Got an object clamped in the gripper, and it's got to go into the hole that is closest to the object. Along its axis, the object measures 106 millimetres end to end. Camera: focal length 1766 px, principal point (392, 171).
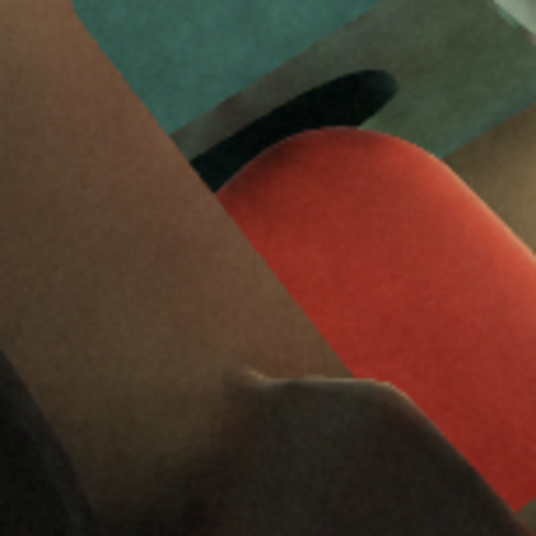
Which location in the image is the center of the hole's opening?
(252, 159)
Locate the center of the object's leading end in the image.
(254, 178)
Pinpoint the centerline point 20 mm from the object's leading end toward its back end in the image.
(360, 319)
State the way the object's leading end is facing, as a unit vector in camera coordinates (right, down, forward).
[-0.58, -0.73, 0.35]
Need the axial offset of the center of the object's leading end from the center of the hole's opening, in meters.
0.003 m
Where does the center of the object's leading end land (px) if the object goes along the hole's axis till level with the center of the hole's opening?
(243, 157)
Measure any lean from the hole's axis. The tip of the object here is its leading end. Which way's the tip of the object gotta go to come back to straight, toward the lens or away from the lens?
Toward
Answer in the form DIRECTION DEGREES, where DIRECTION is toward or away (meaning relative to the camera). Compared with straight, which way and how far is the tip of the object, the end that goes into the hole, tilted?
away 7
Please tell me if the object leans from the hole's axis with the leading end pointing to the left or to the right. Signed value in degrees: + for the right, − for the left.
-9
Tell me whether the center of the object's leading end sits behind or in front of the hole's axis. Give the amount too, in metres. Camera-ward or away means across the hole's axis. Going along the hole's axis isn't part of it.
in front, 0.002 m
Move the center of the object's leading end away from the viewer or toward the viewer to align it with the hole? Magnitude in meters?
away, 0.002 m
